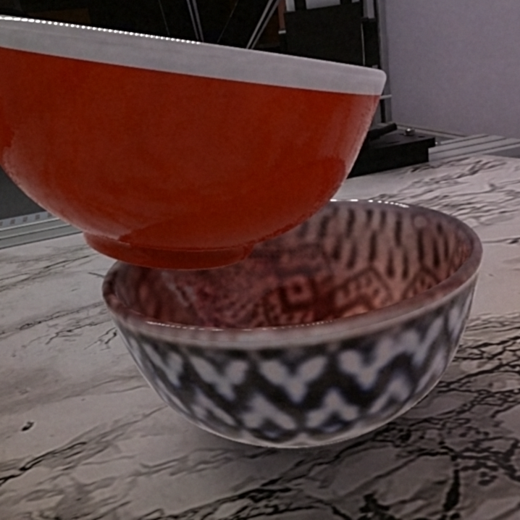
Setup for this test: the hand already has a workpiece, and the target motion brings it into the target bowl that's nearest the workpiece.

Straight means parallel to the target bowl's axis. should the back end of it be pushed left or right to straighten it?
left
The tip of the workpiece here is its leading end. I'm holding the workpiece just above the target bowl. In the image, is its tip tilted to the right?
No
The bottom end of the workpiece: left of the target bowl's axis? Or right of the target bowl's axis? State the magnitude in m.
Left, 0.0375 m
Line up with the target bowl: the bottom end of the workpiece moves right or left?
Right
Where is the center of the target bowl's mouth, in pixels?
(288, 246)
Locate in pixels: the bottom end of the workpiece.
(170, 240)
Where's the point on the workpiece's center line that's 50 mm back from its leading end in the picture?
(183, 81)
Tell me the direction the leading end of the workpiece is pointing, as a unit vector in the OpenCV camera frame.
[-0.13, 0.95, 0.29]
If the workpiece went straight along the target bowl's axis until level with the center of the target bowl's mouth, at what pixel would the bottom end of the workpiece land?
(174, 261)
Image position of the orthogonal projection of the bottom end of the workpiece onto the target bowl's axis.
(285, 225)
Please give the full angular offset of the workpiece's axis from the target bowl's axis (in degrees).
14 deg
